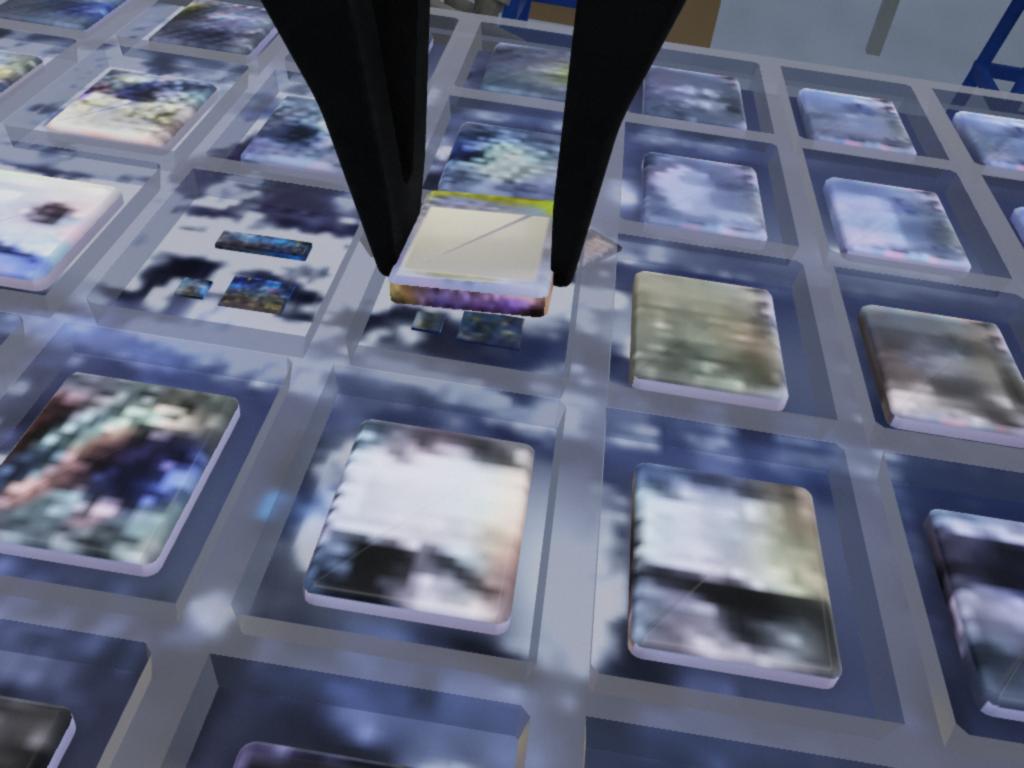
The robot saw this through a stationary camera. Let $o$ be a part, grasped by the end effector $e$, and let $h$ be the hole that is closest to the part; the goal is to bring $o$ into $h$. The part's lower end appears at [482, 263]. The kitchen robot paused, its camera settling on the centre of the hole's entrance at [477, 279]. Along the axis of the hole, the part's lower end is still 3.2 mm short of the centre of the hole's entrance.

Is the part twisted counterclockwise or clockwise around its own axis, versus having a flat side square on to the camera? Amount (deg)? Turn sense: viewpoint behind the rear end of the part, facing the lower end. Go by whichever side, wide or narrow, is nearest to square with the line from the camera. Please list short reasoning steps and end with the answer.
Across its lower end, its midline runs from [409, 256] to [557, 270]
Square to the camera, that would run from [407, 262] to [557, 263]
So it's rolled about 9° clockwise
Final answer: 9° clockwise

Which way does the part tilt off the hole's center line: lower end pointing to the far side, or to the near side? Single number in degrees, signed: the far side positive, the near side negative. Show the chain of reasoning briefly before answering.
If it were straight, the part would be seen about 57° from end-on
It's seen about 59° from end-on
Its rear end leans 59 - 57 = 2° to the far side, so its lower end points to the near side
Final answer: -2

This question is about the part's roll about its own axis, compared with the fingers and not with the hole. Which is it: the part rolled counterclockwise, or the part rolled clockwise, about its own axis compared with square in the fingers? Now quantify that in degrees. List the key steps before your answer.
Across its lower end, its midline runs from [409, 256] to [557, 270]
Square in the fingers, that would run from [409, 255] to [557, 270]
So it's rolled about 0°
Final answer: 0°

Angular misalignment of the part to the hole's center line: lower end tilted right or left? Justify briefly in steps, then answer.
Lower end at [482, 263]
10 mm back along its center line: [483, 211]
If it were straight, that would be at [487, 213]
The difference has a component of 4.6 px left
At about 5.93 px/mm, that's 4.6 / 5.93 = 0.8 mm
Its rear end leans asin(0.8 / 10) = 5° that way, so its lower end points right
Final answer: Right
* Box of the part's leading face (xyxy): [387, 213, 565, 322]
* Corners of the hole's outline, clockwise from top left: [403, 200], [587, 228], [569, 378], [342, 342]
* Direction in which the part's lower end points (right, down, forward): [-0.02, 0.78, 0.62]
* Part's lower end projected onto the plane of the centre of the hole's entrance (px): [481, 278]
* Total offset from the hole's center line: 0.8 mm
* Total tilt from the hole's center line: 5°
